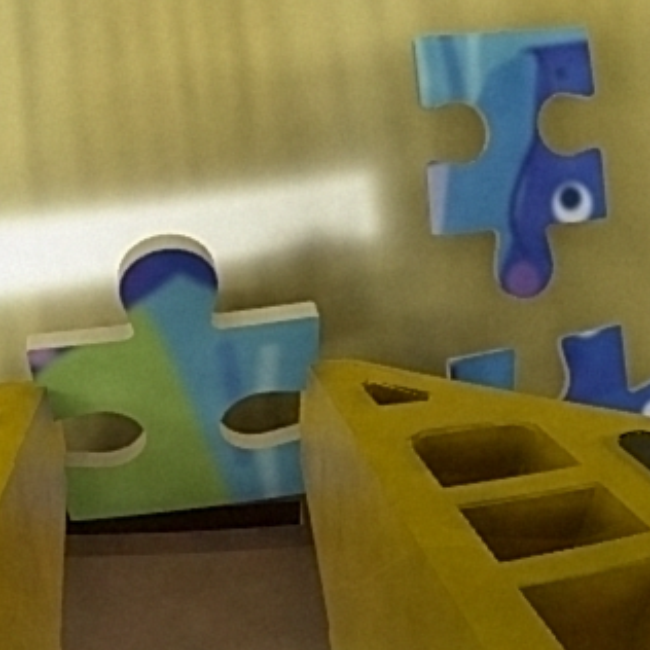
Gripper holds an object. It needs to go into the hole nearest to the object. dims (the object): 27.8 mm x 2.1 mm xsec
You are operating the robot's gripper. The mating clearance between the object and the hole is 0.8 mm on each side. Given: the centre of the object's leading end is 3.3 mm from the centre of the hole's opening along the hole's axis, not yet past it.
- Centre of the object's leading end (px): (189, 501)
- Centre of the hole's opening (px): (177, 520)
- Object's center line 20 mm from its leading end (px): (178, 390)
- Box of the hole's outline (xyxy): [53, 500, 303, 535]
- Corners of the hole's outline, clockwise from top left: (56, 511), (300, 500), (303, 524), (53, 535)
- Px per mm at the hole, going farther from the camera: 6.4
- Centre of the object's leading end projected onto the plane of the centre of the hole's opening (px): (191, 518)
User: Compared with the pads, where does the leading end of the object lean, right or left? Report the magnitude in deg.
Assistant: 2° right
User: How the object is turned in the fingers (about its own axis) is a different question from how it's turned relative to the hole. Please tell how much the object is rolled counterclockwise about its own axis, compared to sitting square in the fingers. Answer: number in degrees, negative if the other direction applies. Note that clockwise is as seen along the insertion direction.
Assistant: 3
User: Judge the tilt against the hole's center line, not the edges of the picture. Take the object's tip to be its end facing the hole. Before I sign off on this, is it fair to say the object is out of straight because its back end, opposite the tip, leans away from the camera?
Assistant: No
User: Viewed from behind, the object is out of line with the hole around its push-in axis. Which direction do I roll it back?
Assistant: Clockwise
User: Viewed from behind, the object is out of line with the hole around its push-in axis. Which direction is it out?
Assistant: Counterclockwise
